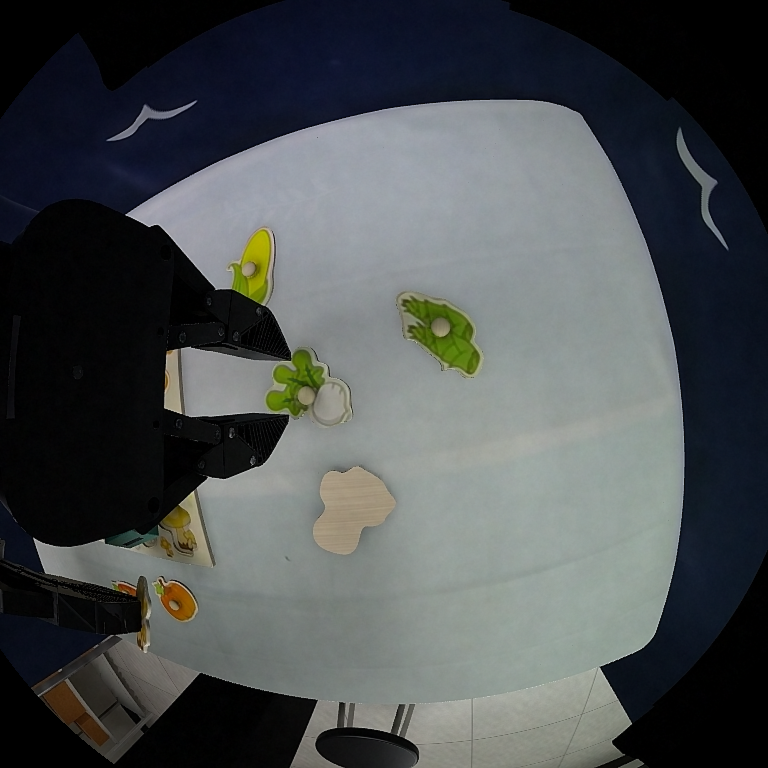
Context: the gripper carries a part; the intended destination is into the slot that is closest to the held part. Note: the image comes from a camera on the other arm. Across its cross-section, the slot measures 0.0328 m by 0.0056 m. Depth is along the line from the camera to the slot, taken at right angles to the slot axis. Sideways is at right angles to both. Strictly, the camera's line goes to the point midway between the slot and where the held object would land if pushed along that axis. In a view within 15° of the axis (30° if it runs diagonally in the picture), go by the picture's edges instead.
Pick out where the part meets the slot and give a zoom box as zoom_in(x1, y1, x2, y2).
zoom_in(10, 490, 210, 690)
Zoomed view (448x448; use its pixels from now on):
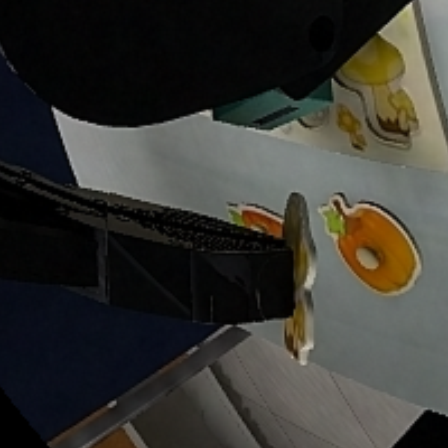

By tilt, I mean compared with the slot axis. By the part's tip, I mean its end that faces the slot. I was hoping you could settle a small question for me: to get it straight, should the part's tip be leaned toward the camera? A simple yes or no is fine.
Yes

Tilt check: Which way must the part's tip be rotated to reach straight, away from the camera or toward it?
The tip must be rotated 13° toward the camera.

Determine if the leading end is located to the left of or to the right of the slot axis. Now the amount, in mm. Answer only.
4.4 mm right

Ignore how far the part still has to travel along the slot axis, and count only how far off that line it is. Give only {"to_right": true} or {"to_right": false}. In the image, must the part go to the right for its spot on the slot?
{"to_right": false}

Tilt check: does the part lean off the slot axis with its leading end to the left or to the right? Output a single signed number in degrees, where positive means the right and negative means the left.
8

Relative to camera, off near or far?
Far

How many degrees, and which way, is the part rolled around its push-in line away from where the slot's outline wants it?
12° counterclockwise.

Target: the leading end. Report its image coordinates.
[294, 194]

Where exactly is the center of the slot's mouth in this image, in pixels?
[275, 115]

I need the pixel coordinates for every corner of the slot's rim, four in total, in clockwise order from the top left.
[251, 122], [288, 105], [300, 108], [262, 124]

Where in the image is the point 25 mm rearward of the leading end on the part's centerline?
[295, 254]

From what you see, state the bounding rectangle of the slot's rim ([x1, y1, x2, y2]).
[251, 105, 300, 124]

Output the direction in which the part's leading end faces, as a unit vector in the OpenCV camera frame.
[-0.37, -0.58, 0.73]

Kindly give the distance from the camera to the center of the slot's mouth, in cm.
30.8 cm

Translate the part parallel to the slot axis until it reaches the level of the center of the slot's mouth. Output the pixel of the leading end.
[286, 124]
